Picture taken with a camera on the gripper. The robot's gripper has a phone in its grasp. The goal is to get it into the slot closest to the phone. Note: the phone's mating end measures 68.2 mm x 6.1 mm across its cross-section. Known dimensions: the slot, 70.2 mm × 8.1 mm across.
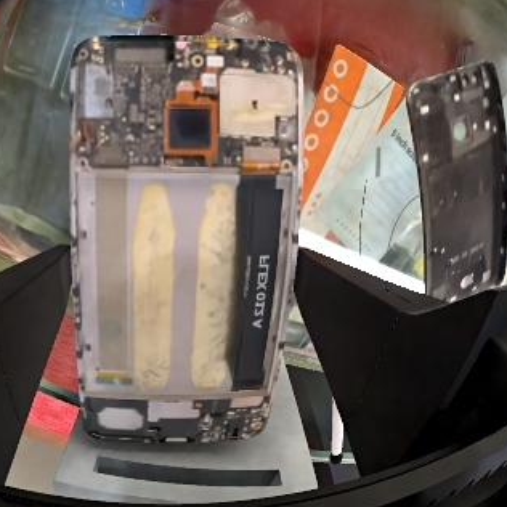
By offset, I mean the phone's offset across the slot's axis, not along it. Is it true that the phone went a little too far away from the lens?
Yes
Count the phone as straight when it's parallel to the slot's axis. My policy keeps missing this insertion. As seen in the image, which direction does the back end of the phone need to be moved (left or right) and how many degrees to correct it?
Right, 6 degrees
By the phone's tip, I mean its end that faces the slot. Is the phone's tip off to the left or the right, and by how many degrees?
The right, 6°
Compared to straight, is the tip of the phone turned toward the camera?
Yes
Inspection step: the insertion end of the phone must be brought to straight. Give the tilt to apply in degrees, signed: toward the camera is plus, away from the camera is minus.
-7°
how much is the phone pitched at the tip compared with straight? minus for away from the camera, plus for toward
+7°
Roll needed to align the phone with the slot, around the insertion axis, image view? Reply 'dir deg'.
cw 5
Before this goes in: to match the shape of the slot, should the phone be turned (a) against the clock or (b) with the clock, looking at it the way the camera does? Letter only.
b
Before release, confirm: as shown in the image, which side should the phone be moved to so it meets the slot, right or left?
Right
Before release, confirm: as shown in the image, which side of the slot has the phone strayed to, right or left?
Left
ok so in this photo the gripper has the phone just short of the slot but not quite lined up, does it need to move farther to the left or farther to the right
farther to the right
